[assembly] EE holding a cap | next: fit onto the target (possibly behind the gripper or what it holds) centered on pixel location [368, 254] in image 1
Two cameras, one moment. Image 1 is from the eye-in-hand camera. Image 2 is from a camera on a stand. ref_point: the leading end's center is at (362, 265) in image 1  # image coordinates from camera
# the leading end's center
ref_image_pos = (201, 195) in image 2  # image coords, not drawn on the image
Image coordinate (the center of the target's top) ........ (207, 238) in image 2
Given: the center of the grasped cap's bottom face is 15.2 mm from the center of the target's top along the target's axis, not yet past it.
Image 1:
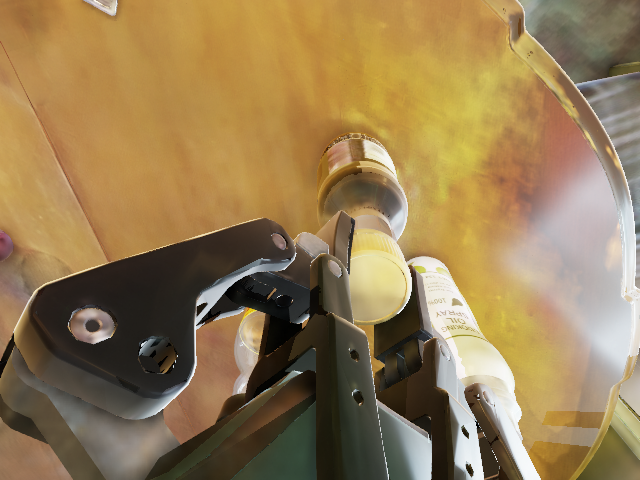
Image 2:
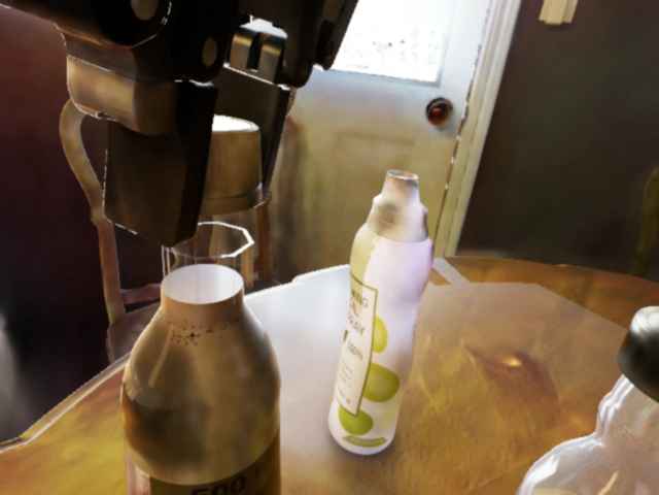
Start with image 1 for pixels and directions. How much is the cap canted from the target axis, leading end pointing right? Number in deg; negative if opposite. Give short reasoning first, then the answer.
Leading end at (362, 265)
20 mm back along its center line: (367, 290)
If it were straight, that would be at (366, 291)
The difference has a component of 1.4 px right
At about 2.78 px/mm, that's 1.4 / 2.78 = 0.5 mm
Its rear end leans asin(0.5 / 20) = 1° that way, so its leading end points left
Answer: -1
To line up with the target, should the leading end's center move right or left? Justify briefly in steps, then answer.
Leading end at (362, 265), target at (368, 254)
Gap along the axis ≈ 15.2 mm
Pushed straight on, it lands at (360, 250)
Its miss has a component of 7.7 px left
Scale that way ≈ 2.21 px/mm
Offset = 7.7 / 2.21 = 3.5 mm
Answer: Right
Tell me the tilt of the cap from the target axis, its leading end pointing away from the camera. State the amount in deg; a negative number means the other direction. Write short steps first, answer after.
If it were straight, the cap would be seen about 27° from end-on
It's seen about 27° from end-on
Its rear end leans 27 - 27 = 0°
Answer: 0
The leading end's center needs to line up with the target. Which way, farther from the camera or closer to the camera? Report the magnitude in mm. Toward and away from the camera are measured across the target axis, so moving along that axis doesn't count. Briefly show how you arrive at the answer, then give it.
Image 1: leading end at (362, 265), target at (368, 254)
Image 2: leading end at (201, 195), target at (207, 238)
Let g be the gap along the axis, d the offset away from image 1's camera, and s the offset to the right in image 1
s ≈ -3.5 mm
In image 1 it looks 4.2 mm out along the axis: 0.43 g + 0.9 d + 0.02 s = 4.2
In image 2 it looks 12.1 mm out along the axis: 0.91 g + 0.12 d + 0.39 s = 12.1
Solving: g = 15.1 mm, d = -2.5 mm
Answer: 2.5 mm farther
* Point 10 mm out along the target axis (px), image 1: (370, 264)
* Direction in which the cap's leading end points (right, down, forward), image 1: [0.03, -0.38, 0.93]
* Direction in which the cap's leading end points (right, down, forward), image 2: [-0.09, 0.91, 0.40]
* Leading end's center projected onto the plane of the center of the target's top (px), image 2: (202, 244)
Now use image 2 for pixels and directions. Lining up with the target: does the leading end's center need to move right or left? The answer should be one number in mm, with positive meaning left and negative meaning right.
-1.5
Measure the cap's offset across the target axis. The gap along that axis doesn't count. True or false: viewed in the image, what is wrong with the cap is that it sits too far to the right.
False
